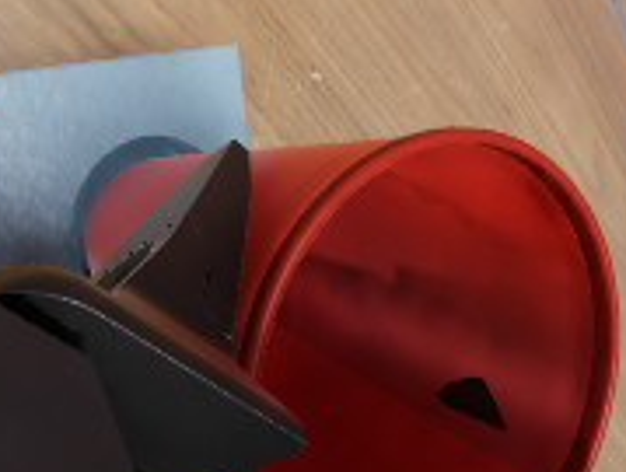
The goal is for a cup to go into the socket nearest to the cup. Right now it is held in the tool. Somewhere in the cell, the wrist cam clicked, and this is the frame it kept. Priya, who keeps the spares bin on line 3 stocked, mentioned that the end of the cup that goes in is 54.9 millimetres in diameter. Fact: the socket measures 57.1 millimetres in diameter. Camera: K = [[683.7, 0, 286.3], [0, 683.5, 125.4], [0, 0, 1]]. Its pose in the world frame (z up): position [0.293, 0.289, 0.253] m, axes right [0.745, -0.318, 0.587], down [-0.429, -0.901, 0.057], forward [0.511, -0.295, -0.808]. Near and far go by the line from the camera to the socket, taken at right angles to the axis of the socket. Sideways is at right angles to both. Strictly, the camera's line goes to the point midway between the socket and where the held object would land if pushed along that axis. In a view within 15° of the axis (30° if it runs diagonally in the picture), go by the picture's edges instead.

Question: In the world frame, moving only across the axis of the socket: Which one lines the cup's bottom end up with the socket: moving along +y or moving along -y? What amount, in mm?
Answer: 2.6 mm +y
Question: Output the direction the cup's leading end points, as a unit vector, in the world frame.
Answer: [0.09, -0.09, -0.99]
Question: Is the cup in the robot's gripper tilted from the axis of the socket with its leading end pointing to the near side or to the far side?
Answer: Far side
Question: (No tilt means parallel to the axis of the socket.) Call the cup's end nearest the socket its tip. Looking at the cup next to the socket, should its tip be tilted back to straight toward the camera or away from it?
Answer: Its tip should be tilted back toward the camera.
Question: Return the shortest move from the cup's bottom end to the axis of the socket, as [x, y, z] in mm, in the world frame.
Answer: [2.6, 2.6, 0.0]
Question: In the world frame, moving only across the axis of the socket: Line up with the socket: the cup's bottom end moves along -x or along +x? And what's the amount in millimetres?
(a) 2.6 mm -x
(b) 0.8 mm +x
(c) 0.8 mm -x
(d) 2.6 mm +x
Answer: d
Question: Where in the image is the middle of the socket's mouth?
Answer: (154, 219)
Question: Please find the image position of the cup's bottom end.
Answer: (164, 235)
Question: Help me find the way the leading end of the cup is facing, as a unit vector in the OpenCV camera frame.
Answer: [-0.49, -0.01, 0.87]
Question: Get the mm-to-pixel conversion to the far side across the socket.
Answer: 2.6
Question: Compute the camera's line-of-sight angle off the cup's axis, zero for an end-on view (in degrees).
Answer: 21
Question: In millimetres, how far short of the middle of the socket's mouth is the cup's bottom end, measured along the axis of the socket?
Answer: Unclear from this far: probably 0 to 23 mm. A closer look would settle it.
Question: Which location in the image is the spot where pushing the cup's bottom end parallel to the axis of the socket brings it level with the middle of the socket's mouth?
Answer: (151, 229)
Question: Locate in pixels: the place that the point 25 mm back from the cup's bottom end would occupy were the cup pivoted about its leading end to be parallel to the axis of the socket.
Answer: (201, 250)
